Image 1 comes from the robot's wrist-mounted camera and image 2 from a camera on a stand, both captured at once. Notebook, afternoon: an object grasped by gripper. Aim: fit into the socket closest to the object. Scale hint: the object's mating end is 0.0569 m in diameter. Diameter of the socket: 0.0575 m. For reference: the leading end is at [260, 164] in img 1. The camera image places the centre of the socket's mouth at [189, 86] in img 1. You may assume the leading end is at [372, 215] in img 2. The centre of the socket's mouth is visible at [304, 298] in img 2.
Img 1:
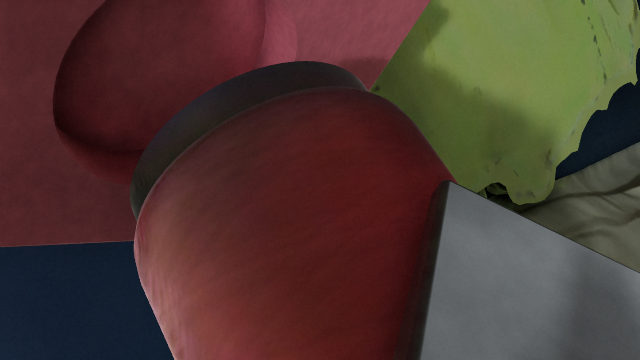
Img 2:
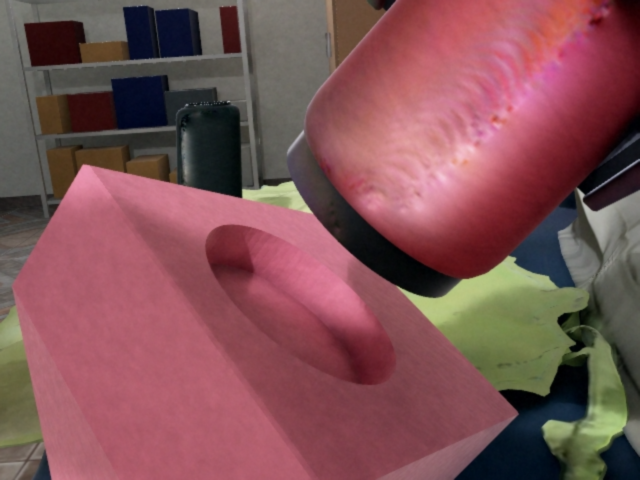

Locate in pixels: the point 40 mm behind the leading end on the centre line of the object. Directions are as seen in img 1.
[359, 340]
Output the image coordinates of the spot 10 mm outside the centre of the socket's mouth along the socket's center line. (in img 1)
[211, 112]
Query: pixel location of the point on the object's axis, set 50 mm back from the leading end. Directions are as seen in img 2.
[527, 49]
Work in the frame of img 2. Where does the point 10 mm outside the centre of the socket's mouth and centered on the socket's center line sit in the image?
[327, 268]
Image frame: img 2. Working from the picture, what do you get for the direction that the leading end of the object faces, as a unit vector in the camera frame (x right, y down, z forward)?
[-0.61, 0.67, 0.43]
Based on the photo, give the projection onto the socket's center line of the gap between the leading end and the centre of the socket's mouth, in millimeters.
27 mm
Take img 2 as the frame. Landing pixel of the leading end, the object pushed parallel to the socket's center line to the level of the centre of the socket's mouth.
[307, 297]
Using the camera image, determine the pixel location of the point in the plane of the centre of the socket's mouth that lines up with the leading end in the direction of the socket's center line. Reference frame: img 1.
[194, 87]
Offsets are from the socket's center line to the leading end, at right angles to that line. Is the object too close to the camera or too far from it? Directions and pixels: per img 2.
Too far
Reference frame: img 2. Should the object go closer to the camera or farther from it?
Closer
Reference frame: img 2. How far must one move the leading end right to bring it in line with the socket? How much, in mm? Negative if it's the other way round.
-1
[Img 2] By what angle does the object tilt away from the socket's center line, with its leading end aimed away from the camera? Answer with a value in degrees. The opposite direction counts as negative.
+7.6
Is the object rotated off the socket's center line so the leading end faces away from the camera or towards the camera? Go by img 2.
away
